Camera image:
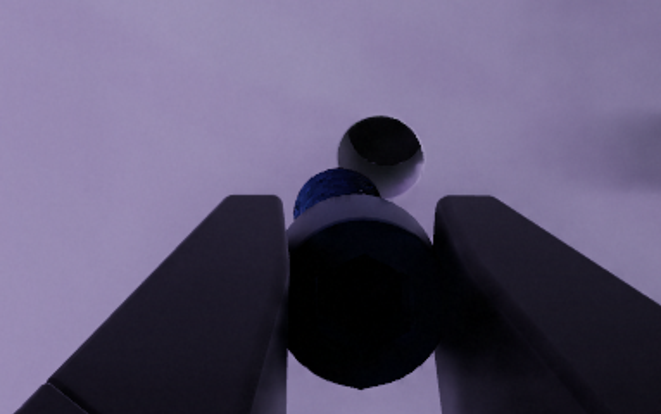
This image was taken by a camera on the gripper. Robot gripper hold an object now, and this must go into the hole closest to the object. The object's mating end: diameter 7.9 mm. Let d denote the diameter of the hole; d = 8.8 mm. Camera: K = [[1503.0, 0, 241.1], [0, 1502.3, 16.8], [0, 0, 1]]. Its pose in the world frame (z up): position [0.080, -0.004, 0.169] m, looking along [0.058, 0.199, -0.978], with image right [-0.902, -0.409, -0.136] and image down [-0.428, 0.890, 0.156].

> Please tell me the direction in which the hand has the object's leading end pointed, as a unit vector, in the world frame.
[0.10, 0.10, -0.99]
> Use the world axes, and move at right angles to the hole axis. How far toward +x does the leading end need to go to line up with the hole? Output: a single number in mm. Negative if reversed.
-3.0
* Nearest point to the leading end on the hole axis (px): (367, 229)
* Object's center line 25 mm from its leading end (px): (359, 293)
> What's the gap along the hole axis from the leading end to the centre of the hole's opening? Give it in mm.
Unclear when looking along the axis: probably 22 to 39 mm. A look from the side would help.
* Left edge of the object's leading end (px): (293, 210)
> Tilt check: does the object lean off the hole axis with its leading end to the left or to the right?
Left
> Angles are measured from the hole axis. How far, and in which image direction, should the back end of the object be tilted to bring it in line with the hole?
8° to the left
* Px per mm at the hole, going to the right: 9.6
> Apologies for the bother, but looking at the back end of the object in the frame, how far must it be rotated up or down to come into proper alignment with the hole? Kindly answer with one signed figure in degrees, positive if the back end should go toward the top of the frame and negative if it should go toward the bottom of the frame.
-3°
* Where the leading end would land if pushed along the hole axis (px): (356, 141)
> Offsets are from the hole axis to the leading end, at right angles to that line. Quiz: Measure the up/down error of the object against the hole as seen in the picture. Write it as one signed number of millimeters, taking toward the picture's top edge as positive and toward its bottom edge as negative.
+1.6 mm
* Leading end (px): (338, 210)
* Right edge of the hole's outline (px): (423, 159)
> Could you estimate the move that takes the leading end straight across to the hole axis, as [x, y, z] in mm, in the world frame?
[-3.0, 0.4, 0.0]
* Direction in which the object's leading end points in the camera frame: [0.00, -0.11, 0.99]
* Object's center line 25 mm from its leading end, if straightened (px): (312, 308)
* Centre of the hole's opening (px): (380, 157)
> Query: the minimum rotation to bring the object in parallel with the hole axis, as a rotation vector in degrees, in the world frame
[-6, 6, 0]
